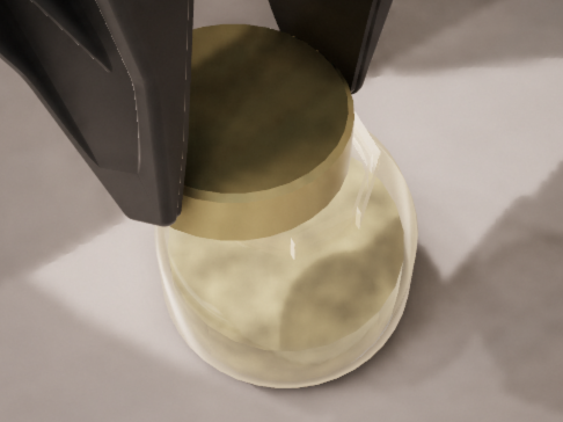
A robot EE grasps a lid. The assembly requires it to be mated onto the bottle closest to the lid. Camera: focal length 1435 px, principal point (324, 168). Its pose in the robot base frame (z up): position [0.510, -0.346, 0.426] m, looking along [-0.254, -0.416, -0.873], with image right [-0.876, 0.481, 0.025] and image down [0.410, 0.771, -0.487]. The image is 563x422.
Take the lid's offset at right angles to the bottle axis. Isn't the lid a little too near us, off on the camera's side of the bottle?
Yes
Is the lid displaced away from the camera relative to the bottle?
No
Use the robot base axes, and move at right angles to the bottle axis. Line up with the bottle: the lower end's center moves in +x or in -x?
-x
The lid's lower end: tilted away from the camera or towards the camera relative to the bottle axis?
towards
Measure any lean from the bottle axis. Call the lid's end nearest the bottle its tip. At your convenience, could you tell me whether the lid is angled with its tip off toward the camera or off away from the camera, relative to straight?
Toward
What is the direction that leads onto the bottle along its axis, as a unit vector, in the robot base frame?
[0.00, 0.00, -1.00]
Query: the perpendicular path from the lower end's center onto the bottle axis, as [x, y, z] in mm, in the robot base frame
[-9.5, -0.2, 0.0]
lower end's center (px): (234, 147)
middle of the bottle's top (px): (286, 159)
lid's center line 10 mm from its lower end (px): (233, 104)
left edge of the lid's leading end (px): (115, 148)
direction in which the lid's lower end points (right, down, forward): [-0.04, 0.64, 0.76]
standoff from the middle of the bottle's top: 12.0 mm
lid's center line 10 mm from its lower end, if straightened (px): (232, 114)
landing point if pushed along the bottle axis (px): (236, 183)
